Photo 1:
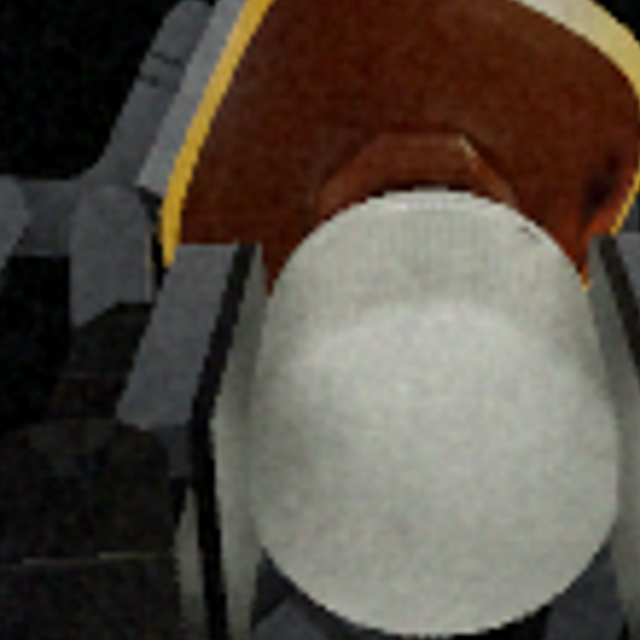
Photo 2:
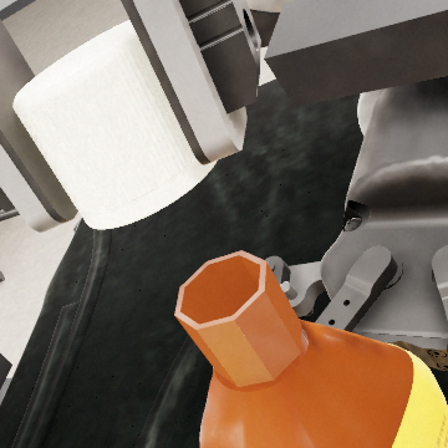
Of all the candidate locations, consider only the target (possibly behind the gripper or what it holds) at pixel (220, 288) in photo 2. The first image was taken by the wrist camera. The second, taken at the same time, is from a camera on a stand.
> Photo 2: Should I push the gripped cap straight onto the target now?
No. Tilt the gripped cap's rear end 4° to the left and 7° toward the viewer, pivoting on its leading end. Then slide it straight on.
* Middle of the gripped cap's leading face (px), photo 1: [428, 347]
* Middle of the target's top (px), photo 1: [420, 271]
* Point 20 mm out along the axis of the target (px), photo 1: [424, 320]
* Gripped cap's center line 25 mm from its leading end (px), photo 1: [433, 480]
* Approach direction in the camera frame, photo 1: [-0.04, -0.14, 0.99]
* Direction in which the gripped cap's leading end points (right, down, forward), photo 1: [-0.03, -0.28, 0.96]
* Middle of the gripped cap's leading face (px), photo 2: [151, 183]
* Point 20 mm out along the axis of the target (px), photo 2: [177, 221]
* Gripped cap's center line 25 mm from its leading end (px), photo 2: [82, 58]
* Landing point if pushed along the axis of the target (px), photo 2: [219, 289]
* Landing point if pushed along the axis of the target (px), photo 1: [422, 270]
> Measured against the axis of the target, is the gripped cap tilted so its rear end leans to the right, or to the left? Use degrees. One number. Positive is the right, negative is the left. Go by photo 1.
0
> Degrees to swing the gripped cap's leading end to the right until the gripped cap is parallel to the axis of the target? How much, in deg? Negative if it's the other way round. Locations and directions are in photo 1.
0
